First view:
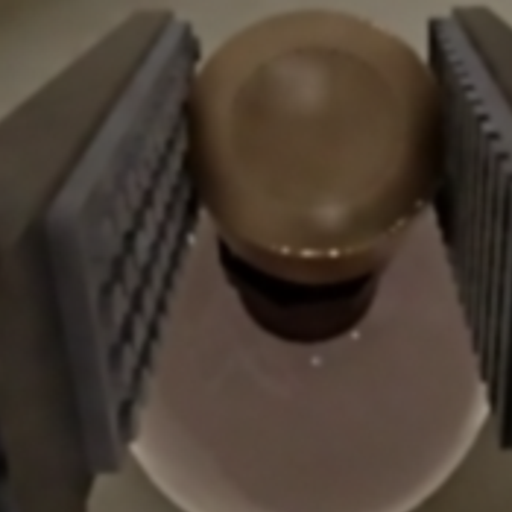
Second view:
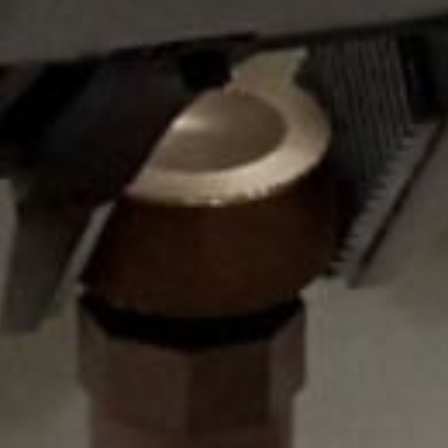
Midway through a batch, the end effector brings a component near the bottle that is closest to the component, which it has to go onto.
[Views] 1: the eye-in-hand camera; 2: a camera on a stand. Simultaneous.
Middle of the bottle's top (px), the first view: (305, 215)
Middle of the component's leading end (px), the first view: (319, 169)
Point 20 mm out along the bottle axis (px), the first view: (303, 152)
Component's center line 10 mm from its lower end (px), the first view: (317, 140)
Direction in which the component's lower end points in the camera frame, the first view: [-0.07, 0.31, 0.95]
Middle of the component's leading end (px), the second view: (196, 249)
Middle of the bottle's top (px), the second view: (191, 300)
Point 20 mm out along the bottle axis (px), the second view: (192, 129)
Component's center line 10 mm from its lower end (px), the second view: (196, 166)
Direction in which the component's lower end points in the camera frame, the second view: [0.01, 0.86, 0.50]
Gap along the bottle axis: 3.4 mm
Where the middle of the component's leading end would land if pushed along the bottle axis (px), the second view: (196, 277)
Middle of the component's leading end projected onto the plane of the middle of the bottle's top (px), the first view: (319, 179)
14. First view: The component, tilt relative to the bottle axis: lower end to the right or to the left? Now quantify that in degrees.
1 deg right
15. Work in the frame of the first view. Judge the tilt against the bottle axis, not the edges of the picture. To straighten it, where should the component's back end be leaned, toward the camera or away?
It should be leaned away from the camera.
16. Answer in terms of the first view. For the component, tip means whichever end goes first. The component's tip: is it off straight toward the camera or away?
Away, by 3°.
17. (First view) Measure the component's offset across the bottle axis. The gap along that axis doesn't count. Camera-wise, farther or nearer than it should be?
Farther
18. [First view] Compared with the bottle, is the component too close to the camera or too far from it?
Too far
